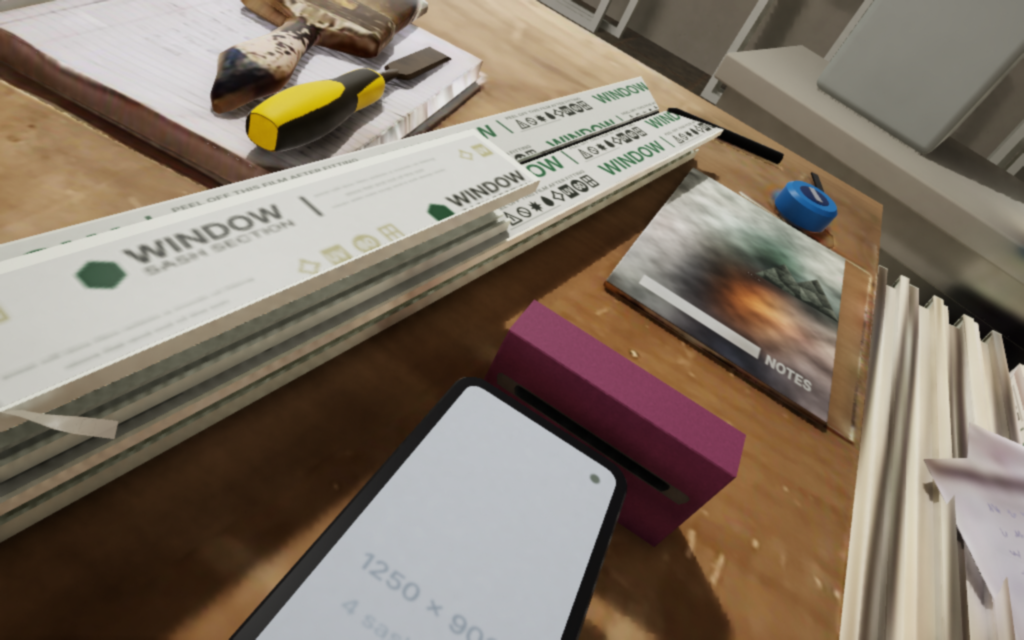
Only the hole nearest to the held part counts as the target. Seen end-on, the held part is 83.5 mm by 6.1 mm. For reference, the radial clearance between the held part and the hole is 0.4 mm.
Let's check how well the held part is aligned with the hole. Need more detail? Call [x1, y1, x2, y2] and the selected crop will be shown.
[270, 100, 810, 640]
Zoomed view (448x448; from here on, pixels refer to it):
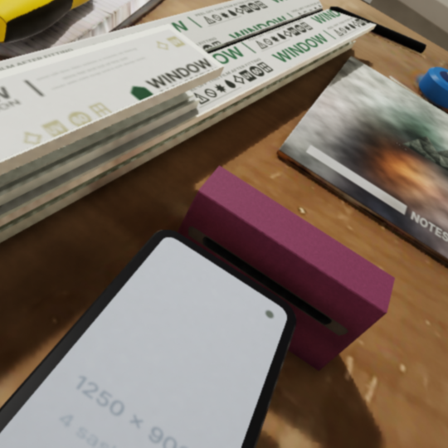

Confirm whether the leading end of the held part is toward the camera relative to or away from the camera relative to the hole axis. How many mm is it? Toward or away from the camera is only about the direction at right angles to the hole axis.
Toward, 15.8 mm

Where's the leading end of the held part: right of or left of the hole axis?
Left

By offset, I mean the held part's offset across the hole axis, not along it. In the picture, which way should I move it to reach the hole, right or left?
right

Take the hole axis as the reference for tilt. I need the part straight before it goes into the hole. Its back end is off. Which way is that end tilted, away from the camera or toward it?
Toward the camera.

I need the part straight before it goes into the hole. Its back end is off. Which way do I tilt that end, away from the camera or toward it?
Away from the camera.

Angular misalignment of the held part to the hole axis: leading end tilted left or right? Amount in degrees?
Left, 2°

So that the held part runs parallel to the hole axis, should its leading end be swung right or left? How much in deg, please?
Right, 2°
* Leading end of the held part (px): [229, 269]
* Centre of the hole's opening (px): [265, 280]
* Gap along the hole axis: 20.7 mm
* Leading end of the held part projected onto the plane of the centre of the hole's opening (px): [244, 245]
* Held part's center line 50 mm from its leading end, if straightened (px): [184, 340]
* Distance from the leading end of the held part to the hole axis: 25.2 mm
